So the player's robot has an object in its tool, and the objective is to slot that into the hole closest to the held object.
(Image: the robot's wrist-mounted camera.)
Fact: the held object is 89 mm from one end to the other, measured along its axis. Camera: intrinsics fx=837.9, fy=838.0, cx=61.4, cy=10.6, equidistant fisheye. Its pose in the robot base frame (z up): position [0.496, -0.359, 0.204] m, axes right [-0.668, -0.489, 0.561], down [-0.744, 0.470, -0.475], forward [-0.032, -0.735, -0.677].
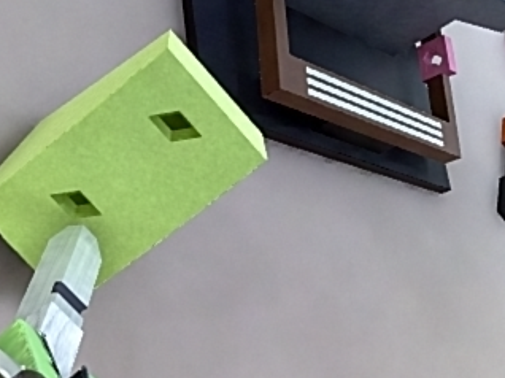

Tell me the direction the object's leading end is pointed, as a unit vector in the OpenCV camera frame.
[0.19, -0.22, 0.96]
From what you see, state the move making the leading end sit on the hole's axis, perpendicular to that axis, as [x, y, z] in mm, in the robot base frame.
[6.9, -1.2, 2.2]
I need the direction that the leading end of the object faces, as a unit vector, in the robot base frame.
[0.00, -0.90, -0.44]
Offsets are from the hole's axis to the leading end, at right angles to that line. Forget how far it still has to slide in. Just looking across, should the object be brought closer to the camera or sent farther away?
closer
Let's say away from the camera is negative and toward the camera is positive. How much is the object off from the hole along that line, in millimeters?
-5.7 mm
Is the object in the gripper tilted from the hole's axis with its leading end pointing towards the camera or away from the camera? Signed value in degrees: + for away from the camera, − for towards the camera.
-3
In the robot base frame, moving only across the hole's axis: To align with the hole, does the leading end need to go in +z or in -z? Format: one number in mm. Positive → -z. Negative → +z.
-2.2
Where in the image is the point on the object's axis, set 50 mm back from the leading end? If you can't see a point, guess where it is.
(49, 319)
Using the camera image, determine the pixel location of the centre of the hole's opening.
(75, 204)
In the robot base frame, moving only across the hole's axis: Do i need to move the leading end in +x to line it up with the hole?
yes
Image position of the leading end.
(82, 232)
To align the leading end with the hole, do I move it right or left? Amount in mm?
left, 4.6 mm
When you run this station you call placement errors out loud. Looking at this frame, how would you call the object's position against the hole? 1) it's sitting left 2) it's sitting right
2
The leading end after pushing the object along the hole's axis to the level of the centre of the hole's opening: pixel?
(84, 224)
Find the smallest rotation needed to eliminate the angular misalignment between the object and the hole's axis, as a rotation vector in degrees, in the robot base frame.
[3, 0, 0]
